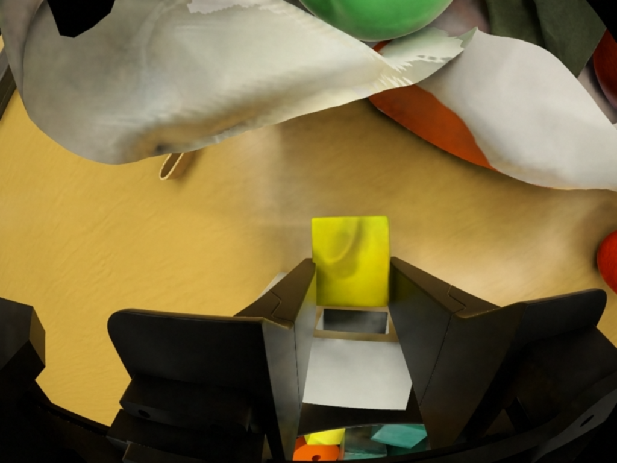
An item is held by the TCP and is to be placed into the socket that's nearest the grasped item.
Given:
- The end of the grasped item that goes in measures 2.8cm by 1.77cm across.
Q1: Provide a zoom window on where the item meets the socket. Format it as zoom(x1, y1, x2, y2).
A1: zoom(250, 190, 460, 400)
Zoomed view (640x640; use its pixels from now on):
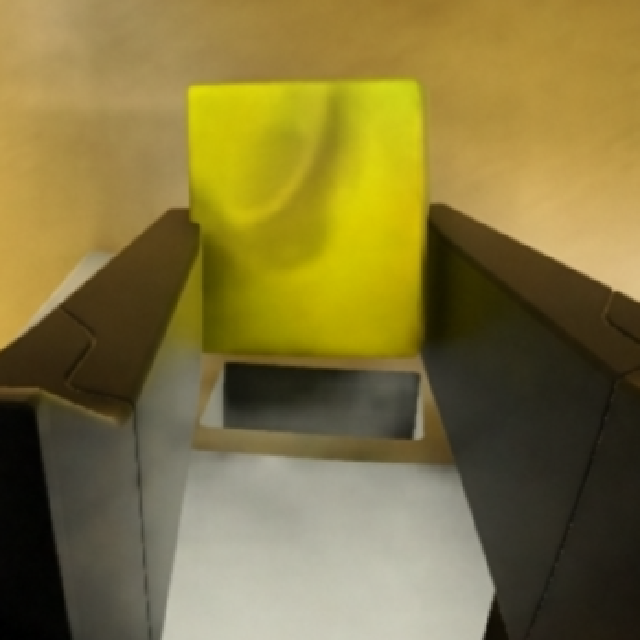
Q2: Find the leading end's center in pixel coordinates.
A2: (315, 343)
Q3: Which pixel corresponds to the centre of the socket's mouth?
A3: (316, 398)
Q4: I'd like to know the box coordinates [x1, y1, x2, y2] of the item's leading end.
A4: [188, 324, 428, 365]
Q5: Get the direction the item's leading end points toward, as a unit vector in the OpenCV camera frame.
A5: [0.02, 1.00, 0.01]
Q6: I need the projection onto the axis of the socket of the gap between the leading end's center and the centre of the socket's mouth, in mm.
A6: 10 mm
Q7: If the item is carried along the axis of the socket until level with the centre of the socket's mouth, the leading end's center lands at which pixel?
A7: (311, 413)
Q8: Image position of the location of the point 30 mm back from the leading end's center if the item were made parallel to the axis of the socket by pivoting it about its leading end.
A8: (326, 106)
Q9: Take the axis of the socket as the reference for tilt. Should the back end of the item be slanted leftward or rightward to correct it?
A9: It should be slanted rightward.
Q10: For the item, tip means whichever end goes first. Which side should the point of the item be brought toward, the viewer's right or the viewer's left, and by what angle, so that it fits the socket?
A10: The viewer's left, 3°
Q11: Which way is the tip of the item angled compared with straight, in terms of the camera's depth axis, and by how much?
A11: Toward the camera, 11°
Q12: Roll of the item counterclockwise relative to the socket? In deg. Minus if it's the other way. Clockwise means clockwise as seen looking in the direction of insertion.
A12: -6
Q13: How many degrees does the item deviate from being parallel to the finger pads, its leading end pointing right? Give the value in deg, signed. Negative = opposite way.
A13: 0
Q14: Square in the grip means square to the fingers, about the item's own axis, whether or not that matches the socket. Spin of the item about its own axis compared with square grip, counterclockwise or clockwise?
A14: clockwise
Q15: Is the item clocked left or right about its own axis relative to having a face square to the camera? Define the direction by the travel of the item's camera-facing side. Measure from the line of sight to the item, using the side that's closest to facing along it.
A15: left
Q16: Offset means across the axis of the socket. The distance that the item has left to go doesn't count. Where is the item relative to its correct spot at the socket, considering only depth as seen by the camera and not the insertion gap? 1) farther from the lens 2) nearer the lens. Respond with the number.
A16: 2
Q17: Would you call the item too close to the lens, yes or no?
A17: Yes
